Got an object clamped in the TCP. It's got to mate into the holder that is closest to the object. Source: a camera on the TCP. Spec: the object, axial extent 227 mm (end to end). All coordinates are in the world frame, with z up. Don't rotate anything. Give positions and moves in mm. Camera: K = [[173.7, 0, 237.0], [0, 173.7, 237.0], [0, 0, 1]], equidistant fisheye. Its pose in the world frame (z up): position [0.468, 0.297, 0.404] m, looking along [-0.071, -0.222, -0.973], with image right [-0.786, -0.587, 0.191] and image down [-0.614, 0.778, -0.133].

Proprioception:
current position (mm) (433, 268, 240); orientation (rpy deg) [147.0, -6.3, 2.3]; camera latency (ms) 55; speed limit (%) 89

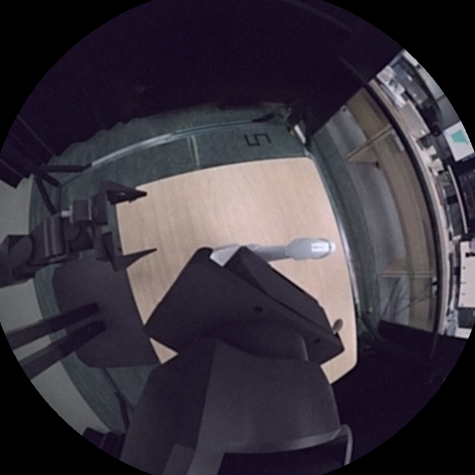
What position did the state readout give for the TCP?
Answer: (433, 268, 240)
